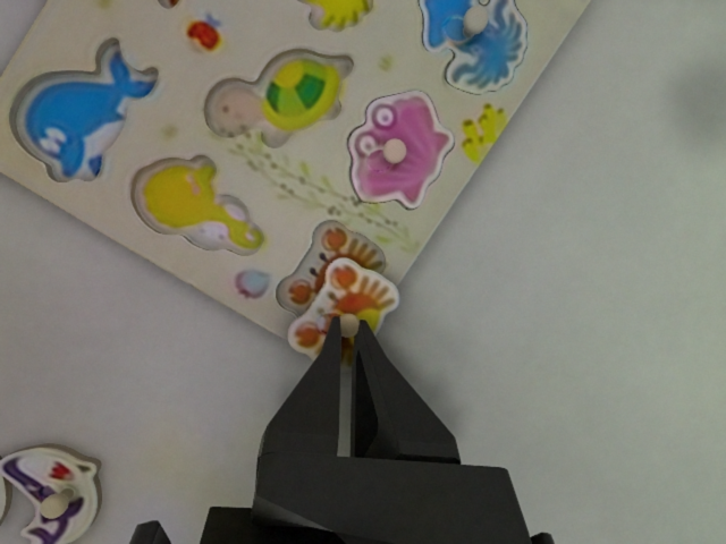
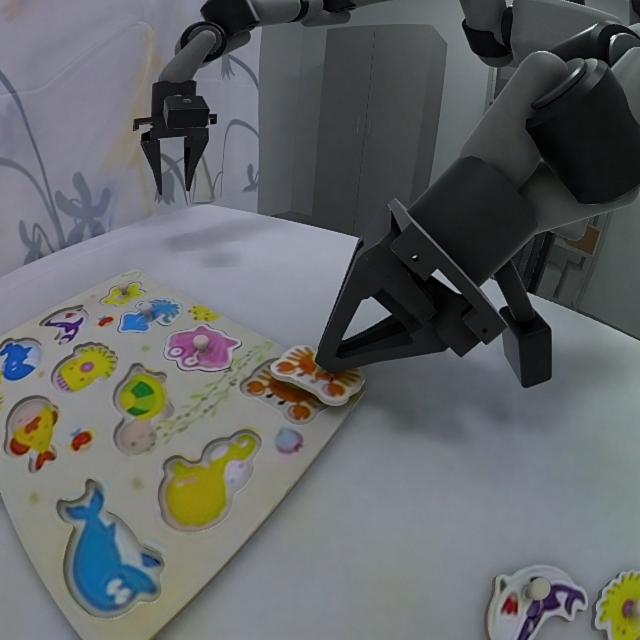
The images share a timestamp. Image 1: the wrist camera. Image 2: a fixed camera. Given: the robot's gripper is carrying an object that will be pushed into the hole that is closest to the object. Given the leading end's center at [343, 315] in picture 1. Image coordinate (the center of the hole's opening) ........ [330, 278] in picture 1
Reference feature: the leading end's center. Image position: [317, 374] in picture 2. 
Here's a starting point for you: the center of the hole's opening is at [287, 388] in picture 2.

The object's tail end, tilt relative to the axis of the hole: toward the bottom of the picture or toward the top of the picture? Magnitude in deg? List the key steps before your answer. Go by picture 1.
Leading end at [343, 315]
10 mm back along its center line: [345, 320]
If it were straight, that would be at [344, 319]
The difference has a component of 0.9 px toward the bottom of the picture
At about 1.93 px/mm, that's 0.9 / 1.93 = 0.5 mm
Its tail end leans asin(0.5 / 10) = 3° that way, so its leading end points toward the top of the picture
Final answer: 3° down

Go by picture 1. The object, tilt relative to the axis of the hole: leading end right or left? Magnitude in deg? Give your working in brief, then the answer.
Leading end at [343, 315]
10 mm back along its center line: [345, 320]
If it were straight, that would be at [344, 319]
The difference has a component of 1.7 px right
At about 1.97 px/mm, that's 1.7 / 1.97 = 0.9 mm
Its tail end leans asin(0.9 / 10) = 5° that way, so its leading end points left
Final answer: 5° left

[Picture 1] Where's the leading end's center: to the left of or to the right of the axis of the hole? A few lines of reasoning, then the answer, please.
Leading end at [343, 315], hole at [330, 278]
Gap along the axis ≈ 7.2 mm
Pushed straight in, it lands at [343, 312]
Its miss has a component of 12.7 px right
Scale that way ≈ 1.8 px/mm
Offset = 12.7 / 1.8 = 7.1 mm
Final answer: Right

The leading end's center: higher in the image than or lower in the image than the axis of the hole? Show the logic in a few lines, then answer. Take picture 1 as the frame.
Leading end at [343, 315], hole at [330, 278]
Gap along the axis ≈ 7.2 mm
Pushed straight in, it lands at [343, 312]
Its miss has a component of 34.6 px toward the bottom of the picture
Scale that way ≈ 1.77 px/mm
Offset = 34.6 / 1.77 = 19.5 mm
Final answer: Lower
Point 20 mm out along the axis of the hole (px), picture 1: [329, 282]
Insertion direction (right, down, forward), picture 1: [-0.08, -0.09, 0.99]
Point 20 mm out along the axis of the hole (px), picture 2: [288, 365]
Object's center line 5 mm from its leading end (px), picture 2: [318, 368]
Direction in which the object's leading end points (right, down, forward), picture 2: [-0.12, 0.88, 0.46]
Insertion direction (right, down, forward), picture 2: [-0.08, 0.84, 0.54]
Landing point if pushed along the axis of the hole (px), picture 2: [317, 382]

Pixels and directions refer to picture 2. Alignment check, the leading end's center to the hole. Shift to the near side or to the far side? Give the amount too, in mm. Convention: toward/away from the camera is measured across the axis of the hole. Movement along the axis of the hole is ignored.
7.6 mm to the near side

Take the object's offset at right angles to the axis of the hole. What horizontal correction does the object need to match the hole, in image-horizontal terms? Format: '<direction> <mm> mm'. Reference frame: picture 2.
left 19.3 mm

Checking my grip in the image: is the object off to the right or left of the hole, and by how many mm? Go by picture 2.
Right, 19.3 mm
